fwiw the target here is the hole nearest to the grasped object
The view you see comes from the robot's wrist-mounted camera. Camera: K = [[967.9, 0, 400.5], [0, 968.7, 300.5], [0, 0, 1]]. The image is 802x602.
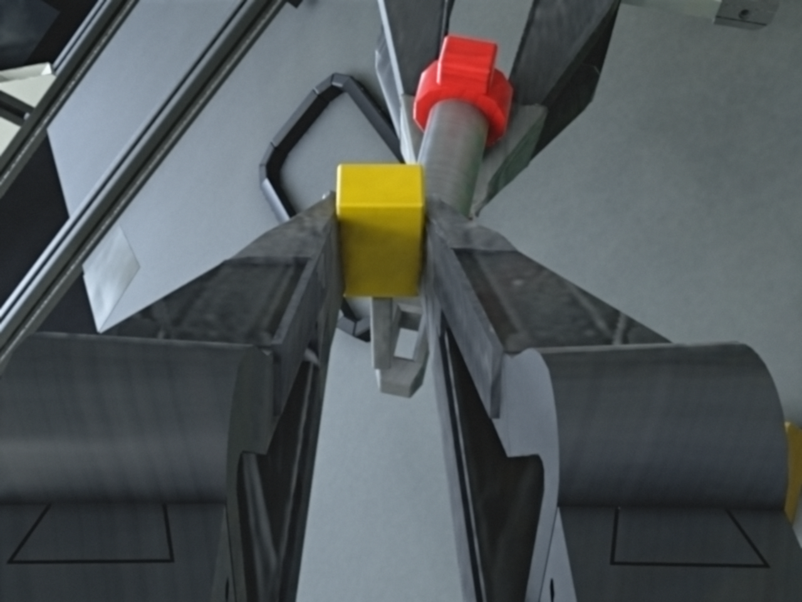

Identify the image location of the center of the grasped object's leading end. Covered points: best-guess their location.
(382, 361)
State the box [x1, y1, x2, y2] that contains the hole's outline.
[388, 306, 424, 358]
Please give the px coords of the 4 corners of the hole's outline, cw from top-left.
(400, 306), (424, 311), (413, 358), (388, 353)
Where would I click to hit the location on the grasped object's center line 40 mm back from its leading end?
(381, 219)
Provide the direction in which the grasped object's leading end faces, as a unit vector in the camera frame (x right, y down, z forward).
[-0.01, 0.56, 0.83]
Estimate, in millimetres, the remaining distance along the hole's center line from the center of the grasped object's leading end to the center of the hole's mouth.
2 mm
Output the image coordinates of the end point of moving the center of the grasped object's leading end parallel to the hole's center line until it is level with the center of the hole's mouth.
(382, 365)
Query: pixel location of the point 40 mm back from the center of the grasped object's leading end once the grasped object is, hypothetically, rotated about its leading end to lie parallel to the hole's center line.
(382, 238)
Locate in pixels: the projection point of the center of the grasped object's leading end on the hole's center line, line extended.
(406, 328)
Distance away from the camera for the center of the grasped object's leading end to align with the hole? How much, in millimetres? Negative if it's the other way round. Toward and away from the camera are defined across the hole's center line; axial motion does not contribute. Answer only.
+7
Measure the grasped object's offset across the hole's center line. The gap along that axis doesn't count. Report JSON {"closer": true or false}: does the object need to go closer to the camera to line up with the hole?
{"closer": false}
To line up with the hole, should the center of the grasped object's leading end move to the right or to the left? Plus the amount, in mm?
Right, 4 mm
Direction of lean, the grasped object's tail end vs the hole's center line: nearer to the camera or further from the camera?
Further
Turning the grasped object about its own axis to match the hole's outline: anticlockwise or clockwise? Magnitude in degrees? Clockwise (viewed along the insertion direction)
Clockwise, 13 degrees
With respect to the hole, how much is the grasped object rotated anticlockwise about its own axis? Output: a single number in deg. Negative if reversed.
+13
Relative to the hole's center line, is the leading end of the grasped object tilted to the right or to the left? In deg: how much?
0 degrees
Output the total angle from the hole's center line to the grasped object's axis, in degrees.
5 degrees
